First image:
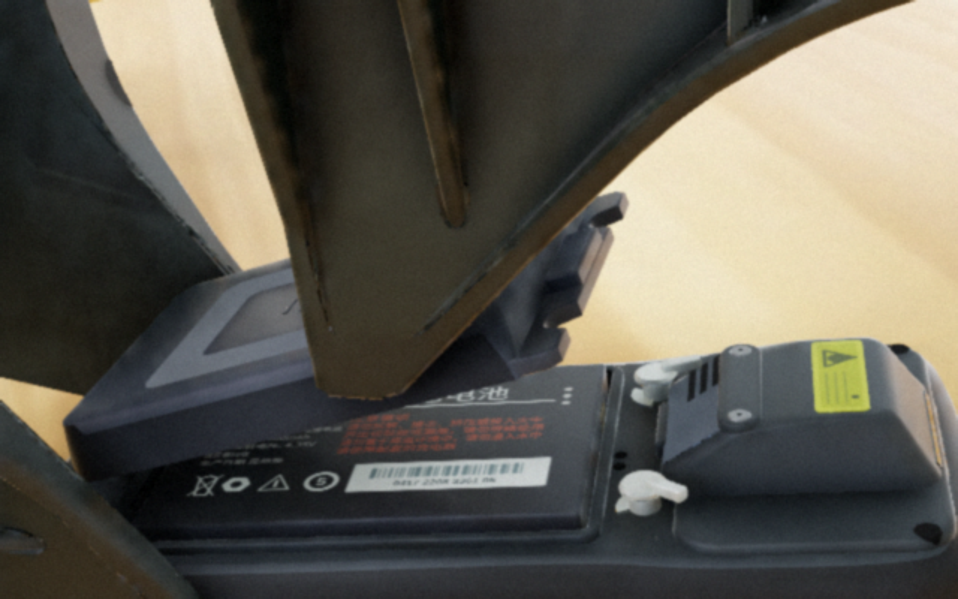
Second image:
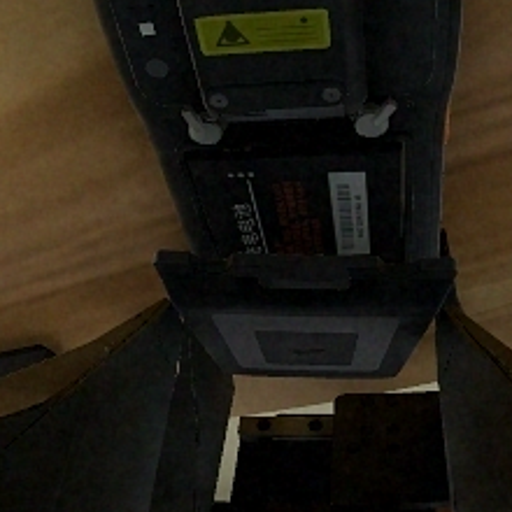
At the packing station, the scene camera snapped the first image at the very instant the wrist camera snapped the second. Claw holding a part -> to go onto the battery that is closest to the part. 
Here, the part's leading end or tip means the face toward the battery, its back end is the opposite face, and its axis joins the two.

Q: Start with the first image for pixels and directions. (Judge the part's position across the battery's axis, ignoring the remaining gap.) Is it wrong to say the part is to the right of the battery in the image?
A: Yes

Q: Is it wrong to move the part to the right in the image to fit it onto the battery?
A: No

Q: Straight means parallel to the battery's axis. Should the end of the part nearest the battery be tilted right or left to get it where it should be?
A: left

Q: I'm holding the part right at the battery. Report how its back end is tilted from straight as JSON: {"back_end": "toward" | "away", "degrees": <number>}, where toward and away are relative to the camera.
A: {"back_end": "away", "degrees": 5}

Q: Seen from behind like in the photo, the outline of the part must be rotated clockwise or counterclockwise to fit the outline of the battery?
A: counterclockwise

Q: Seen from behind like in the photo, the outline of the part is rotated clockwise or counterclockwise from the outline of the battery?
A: clockwise
